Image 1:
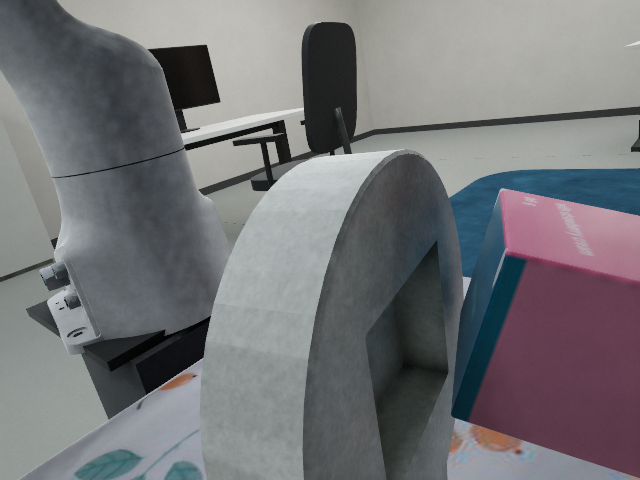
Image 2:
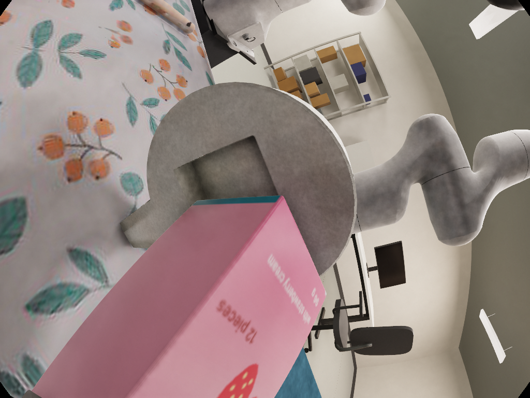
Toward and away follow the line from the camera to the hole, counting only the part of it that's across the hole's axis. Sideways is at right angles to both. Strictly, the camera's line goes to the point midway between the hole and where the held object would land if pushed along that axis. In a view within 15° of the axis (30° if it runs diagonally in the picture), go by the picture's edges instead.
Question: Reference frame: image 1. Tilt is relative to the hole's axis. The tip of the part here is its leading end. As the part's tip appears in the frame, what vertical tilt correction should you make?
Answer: Tip tilted down

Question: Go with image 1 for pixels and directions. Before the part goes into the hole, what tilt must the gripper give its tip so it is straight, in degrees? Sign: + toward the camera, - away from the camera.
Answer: -18°

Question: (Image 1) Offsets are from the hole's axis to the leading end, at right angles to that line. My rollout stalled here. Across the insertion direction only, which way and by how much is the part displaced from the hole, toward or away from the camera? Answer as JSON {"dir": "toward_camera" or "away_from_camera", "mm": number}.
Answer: {"dir": "away_from_camera", "mm": 6.2}

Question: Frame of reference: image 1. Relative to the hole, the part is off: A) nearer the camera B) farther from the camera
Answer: B

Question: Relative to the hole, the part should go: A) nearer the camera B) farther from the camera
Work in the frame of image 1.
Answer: A

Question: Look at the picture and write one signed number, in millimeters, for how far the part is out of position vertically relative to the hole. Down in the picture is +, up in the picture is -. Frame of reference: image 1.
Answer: -19.9 mm

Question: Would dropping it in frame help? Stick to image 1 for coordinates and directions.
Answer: Yes
